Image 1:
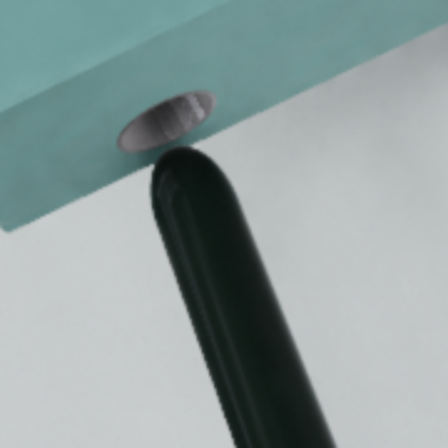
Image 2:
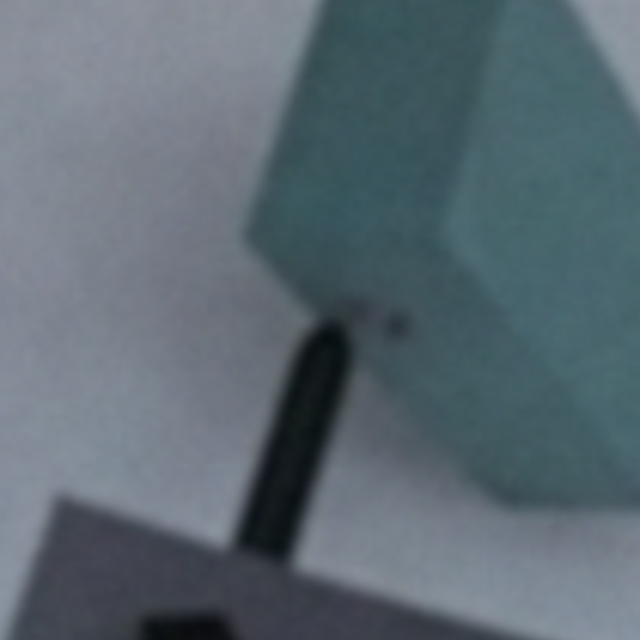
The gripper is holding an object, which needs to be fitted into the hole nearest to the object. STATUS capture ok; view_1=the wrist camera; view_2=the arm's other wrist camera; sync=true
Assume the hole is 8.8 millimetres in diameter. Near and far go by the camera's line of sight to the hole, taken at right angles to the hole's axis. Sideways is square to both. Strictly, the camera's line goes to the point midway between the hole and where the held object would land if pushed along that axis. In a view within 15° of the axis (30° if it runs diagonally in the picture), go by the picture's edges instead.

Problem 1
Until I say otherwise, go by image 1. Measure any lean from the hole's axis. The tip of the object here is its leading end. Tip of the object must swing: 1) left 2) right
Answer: 1
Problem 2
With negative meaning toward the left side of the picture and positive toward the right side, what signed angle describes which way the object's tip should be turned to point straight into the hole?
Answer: -7.8°
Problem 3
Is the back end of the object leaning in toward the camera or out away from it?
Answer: toward
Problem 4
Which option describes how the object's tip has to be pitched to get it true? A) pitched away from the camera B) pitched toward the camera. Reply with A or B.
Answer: B
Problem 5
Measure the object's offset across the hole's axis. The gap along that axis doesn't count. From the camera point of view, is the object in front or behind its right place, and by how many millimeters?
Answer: Behind, 5.0 mm
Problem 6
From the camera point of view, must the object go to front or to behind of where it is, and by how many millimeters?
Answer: To front, 5.0 mm
